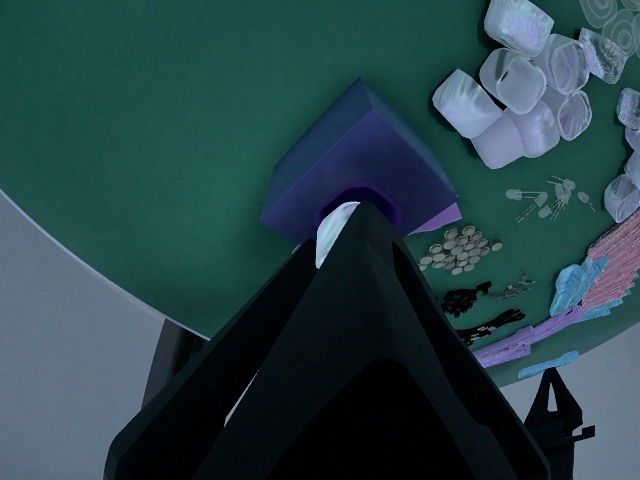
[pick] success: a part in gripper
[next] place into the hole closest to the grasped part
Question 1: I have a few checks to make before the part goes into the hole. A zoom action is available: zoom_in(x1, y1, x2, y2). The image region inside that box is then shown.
zoom_in(270, 130, 450, 310)
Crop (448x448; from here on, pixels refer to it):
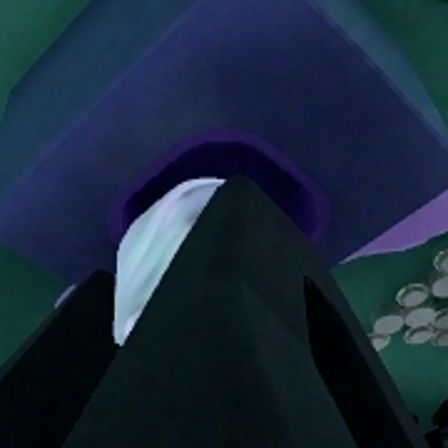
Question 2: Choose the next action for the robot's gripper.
Shift the part 2 mm right. Then guide it straight in.
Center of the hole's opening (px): (219, 222)
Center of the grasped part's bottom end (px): (203, 231)
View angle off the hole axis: 43 degrees
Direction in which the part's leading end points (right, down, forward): [0.01, -0.73, 0.68]
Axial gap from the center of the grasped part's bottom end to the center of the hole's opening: 1 mm
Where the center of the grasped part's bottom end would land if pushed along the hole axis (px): (203, 224)
